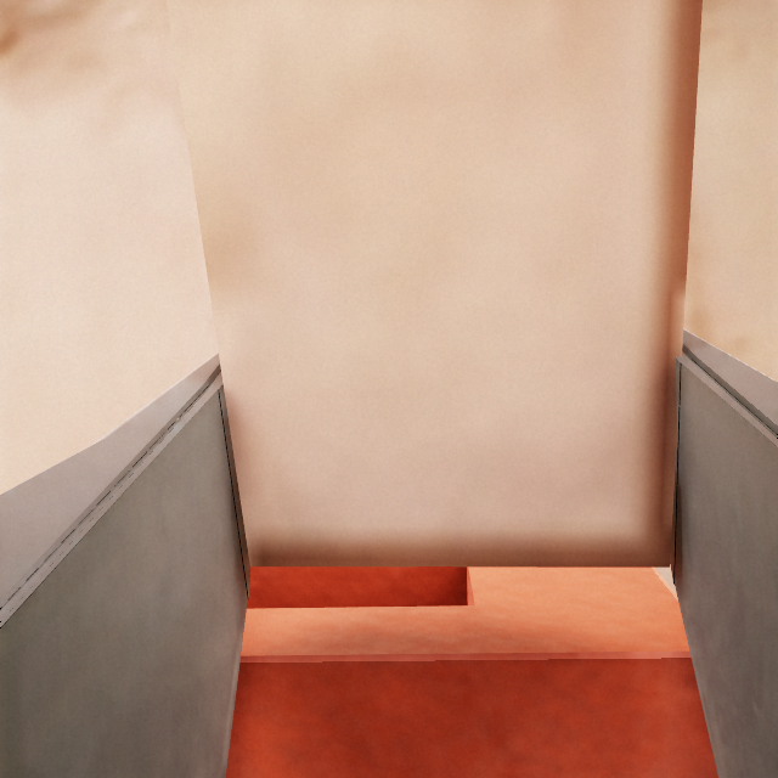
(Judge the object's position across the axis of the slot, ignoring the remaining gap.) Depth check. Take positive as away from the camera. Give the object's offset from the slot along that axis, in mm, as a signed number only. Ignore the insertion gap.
-23.1
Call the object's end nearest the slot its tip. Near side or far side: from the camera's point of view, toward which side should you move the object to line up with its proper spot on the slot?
Far side
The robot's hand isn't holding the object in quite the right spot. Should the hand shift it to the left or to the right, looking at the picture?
It should shift it to the left.
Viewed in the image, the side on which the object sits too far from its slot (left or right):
Right
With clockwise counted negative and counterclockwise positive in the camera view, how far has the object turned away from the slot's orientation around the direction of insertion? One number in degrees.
-2°
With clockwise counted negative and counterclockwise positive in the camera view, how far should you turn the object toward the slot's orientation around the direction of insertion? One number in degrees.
+2°
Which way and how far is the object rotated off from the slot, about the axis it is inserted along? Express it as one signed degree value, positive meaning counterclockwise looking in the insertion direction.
-2°
